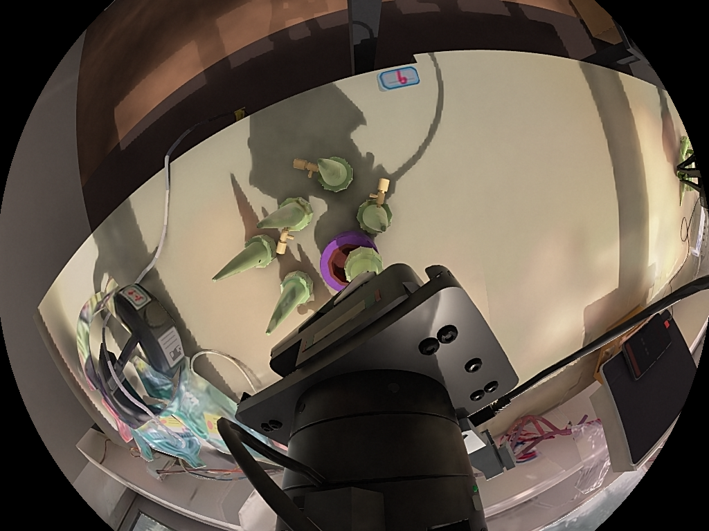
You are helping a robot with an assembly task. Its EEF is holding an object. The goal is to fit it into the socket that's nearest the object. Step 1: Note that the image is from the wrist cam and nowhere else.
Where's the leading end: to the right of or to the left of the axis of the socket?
Right

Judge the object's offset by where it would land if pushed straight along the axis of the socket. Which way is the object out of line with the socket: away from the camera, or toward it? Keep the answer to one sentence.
It is out of line toward the camera.

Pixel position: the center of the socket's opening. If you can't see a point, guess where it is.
(350, 265)

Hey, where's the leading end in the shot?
(363, 264)

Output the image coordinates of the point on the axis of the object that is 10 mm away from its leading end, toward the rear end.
(364, 268)

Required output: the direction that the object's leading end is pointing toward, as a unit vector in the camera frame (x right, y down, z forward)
[0.01, -0.39, 0.92]

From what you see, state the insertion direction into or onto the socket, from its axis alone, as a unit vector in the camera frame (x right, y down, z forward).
[0.02, -0.28, 0.96]

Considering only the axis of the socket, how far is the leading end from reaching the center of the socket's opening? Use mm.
Can't tell exactly at this size: about 0 to 15 mm. A closer look would settle it.

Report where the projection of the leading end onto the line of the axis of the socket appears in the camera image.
(350, 267)

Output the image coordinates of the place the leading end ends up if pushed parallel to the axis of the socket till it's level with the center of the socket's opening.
(363, 262)
